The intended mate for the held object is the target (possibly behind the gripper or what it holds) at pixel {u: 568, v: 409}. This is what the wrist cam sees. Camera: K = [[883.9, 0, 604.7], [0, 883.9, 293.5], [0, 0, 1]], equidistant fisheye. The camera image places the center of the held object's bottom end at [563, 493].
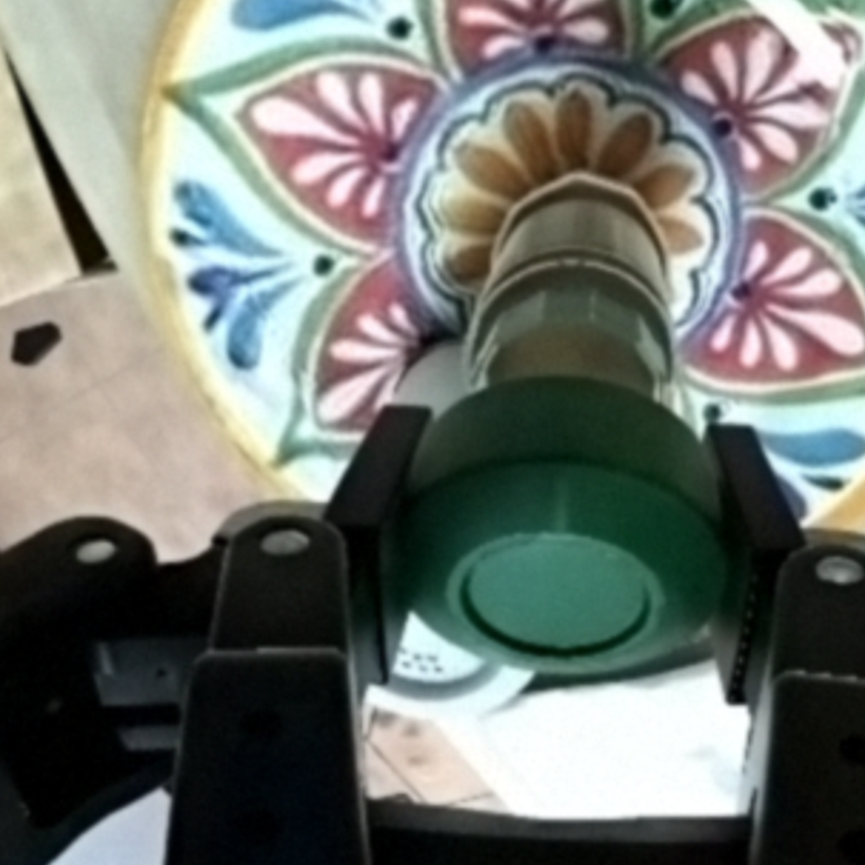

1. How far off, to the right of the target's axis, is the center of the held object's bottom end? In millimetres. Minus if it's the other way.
0.1
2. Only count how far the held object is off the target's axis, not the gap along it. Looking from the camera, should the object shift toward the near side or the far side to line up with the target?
Far side
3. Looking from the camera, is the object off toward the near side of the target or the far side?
Near side
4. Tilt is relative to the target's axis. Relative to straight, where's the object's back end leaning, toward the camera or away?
It's leaning away from the camera.
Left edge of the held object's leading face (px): [412, 480]
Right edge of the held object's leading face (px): [714, 503]
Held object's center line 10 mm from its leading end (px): [559, 550]
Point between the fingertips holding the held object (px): [562, 473]
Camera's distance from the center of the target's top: 15.1 cm
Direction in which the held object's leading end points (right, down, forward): [0.02, -0.53, 0.85]
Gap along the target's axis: 35.5 mm
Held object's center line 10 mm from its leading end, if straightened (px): [560, 537]
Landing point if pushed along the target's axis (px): [571, 380]
